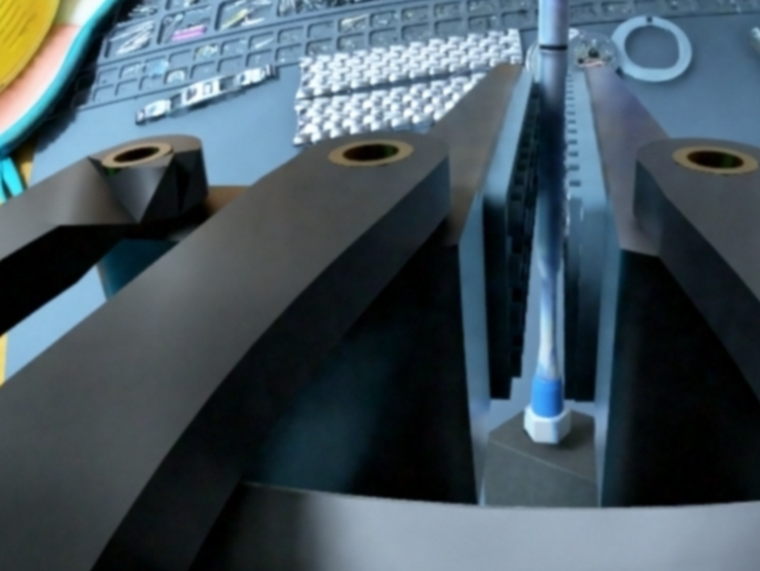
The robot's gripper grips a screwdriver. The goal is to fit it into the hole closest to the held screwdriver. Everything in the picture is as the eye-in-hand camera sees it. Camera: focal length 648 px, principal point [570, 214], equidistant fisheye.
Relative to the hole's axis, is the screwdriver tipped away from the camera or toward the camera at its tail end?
Toward
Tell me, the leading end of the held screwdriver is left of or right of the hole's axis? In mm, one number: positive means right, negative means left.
0.2
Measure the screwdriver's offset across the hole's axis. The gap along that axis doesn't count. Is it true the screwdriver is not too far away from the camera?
Yes
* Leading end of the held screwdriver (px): [547, 431]
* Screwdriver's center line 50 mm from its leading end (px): [550, 206]
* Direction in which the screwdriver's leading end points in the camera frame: [-0.03, 0.94, 0.33]
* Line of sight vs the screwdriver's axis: 51°
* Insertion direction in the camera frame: [-0.03, 0.98, 0.21]
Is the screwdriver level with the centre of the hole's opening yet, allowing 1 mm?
No
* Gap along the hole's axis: 4.3 mm
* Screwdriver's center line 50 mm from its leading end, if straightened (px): [551, 197]
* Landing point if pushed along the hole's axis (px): [547, 448]
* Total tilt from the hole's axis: 8°
